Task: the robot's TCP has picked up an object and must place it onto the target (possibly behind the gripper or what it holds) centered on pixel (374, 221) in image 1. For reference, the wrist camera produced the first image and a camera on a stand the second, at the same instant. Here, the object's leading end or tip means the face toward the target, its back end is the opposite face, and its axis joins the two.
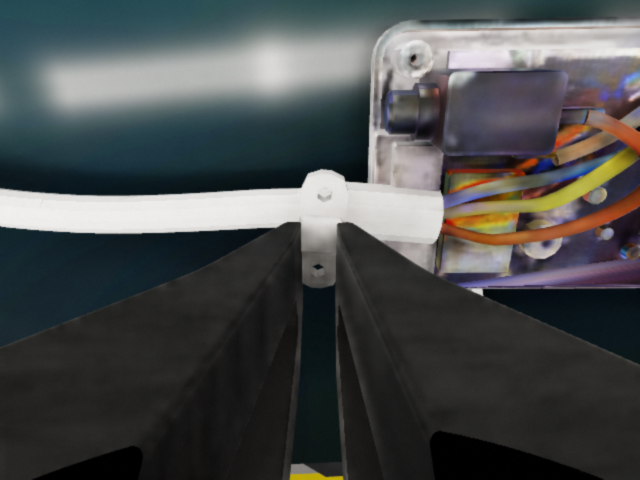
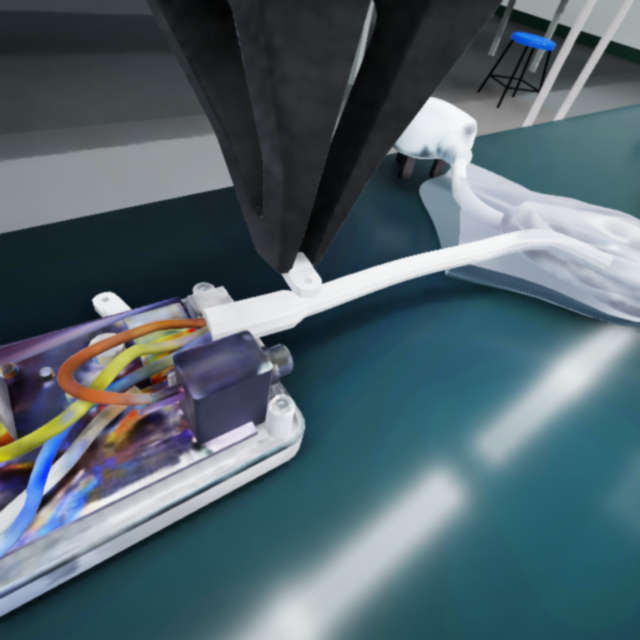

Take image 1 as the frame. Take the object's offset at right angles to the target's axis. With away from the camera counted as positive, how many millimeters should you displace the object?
4 mm
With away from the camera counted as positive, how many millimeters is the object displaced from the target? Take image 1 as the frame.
-4 mm
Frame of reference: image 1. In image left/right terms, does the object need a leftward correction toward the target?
No
